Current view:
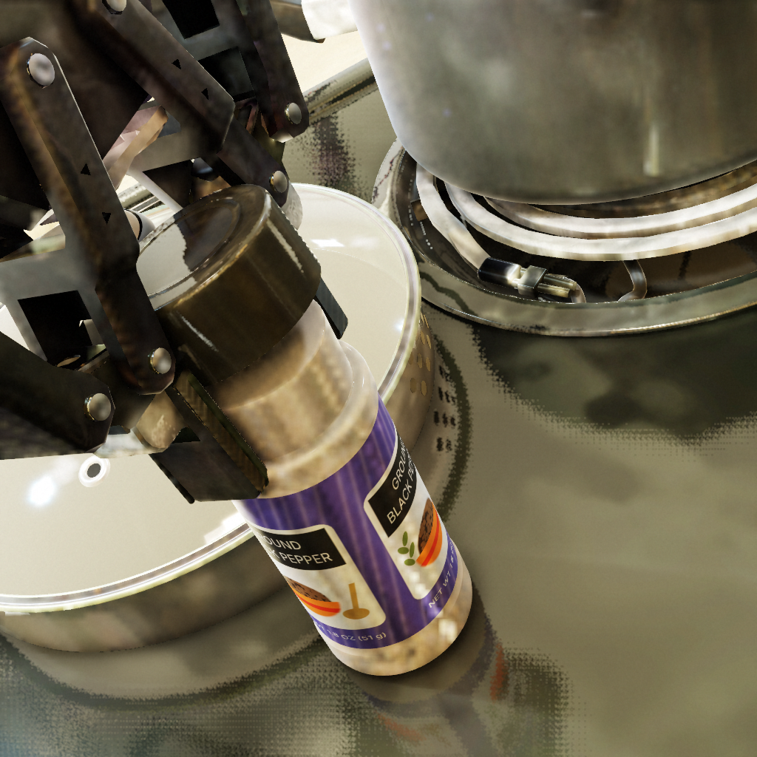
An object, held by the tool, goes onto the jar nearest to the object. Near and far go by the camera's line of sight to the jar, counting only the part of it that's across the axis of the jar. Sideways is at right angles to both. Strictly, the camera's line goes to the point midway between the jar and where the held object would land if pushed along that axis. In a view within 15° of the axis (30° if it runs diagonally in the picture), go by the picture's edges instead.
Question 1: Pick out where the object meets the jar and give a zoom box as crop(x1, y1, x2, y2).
crop(130, 160, 410, 440)
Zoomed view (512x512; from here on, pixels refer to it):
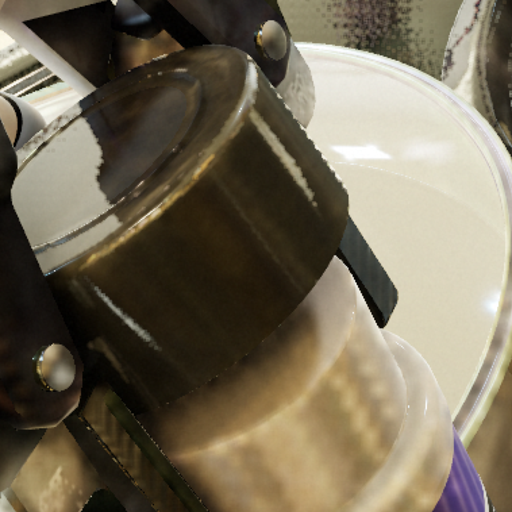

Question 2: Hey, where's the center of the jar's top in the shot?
(210, 341)

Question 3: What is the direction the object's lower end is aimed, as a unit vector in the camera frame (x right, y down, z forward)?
[0.50, 0.68, 0.54]

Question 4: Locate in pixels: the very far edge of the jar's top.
(168, 266)

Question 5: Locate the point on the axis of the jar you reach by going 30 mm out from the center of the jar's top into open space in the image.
(102, 153)

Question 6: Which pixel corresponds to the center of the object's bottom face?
(196, 289)

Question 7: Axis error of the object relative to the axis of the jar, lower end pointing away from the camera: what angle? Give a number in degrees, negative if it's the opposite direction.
-9

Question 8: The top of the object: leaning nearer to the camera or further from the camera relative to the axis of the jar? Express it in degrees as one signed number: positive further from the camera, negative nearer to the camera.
+9

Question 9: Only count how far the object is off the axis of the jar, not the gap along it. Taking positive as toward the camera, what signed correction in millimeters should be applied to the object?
+2.0 mm

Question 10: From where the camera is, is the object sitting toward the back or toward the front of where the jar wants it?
back

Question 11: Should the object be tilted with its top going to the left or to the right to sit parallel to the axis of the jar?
Right

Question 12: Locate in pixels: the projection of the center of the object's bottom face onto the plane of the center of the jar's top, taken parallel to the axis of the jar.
(217, 326)

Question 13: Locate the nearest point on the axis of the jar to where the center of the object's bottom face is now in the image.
(189, 304)

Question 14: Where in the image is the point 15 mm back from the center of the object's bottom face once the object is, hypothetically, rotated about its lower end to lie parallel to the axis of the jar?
(143, 196)

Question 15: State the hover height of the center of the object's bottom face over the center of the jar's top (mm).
6.4

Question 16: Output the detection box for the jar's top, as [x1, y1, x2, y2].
[71, 236, 355, 456]

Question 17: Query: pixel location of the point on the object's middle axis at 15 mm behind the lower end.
(123, 199)
